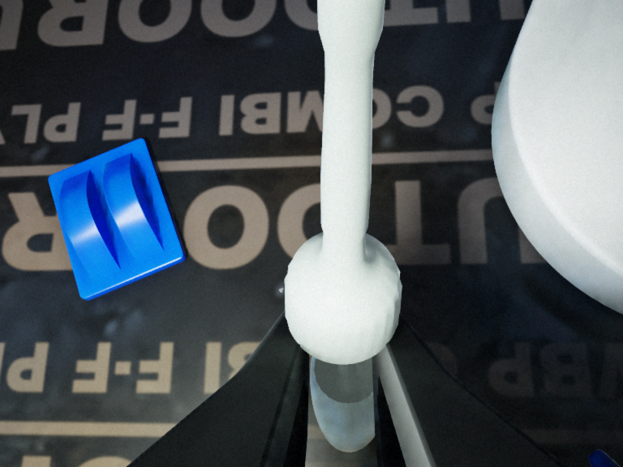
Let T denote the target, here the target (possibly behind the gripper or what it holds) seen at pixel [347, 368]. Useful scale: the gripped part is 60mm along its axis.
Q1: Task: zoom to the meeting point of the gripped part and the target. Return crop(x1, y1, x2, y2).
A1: crop(230, 200, 450, 420)
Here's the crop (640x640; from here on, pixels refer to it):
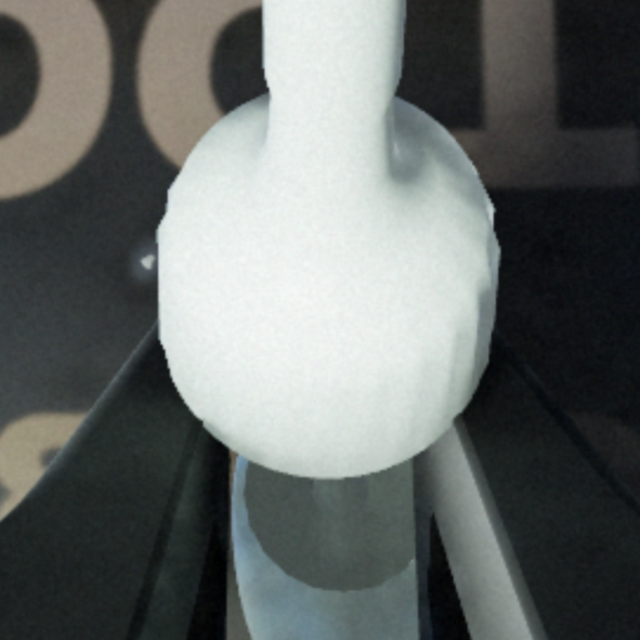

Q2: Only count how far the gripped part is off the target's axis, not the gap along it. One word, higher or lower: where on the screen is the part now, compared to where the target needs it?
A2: higher

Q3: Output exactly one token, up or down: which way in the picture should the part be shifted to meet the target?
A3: down

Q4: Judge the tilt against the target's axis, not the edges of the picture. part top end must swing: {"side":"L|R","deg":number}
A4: {"side":"L","deg":4}

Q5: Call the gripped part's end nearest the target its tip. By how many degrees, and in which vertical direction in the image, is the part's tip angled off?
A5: 16° down

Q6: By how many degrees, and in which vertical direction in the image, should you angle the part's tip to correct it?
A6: 16° up

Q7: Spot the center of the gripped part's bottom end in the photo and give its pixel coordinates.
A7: (325, 322)

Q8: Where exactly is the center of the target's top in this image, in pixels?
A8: (339, 488)

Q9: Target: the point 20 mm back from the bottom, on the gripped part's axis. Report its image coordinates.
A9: (330, 136)

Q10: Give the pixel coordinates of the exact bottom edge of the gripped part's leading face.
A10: (328, 482)

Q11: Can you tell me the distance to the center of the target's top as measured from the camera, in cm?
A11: 12.0 cm

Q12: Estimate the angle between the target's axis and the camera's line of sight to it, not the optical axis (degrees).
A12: 4

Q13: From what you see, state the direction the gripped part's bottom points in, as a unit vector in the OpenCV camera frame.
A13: [0.03, 0.53, 0.85]

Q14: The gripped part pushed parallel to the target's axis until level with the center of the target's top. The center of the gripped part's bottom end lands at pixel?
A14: (347, 379)

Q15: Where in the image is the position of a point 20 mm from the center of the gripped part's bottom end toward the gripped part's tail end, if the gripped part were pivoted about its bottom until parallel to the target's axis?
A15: (298, 252)

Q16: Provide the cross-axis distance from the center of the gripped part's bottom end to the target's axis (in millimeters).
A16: 7.4
